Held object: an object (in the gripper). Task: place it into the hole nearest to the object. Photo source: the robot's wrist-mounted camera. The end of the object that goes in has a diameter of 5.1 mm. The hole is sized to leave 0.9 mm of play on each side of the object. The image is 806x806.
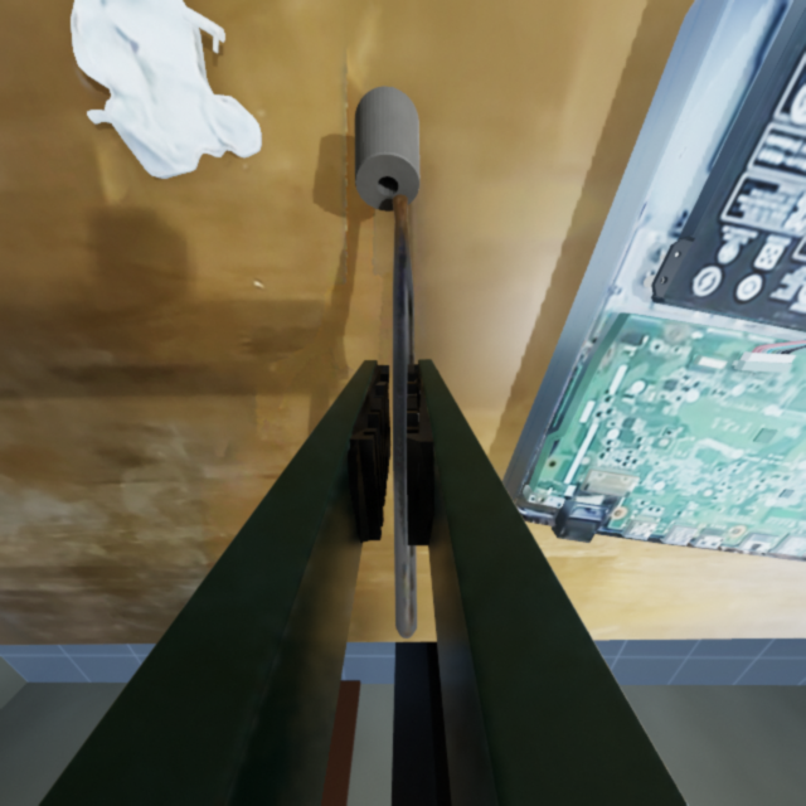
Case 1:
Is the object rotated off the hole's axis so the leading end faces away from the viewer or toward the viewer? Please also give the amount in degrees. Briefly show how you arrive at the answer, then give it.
Leading end at [400, 200]
50 mm back along its center line: [402, 351]
If it were straight, that would be at [402, 350]
The difference has a component of 0.8 px away from the viewer
At about 0.72 px/mm, that's 0.8 / 0.72 = 1.1 mm
Its rear end leans asin(1.1 / 50) = 1° that way, so its leading end points toward the viewer
So: Toward, 1°

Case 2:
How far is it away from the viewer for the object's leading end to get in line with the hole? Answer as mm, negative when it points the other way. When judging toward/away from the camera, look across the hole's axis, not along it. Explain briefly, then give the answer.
Leading end at [400, 200], hole at [387, 186]
Gap along the axis ≈ 2.8 mm
Pushed straight in, it lands at [400, 192]
Its miss has a component of 6.0 px away from the viewer
Scale that way ≈ 2.66 px/mm
Offset = 6.0 / 2.66 = 2.3 mm
So: -2.3
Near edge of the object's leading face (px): [400, 194]
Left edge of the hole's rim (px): [376, 186]
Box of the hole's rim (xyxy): [377, 176, 398, 195]
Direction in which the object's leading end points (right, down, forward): [-0.01, -1.00, 0.01]
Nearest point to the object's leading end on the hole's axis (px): [387, 194]
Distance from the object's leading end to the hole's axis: 4.6 mm
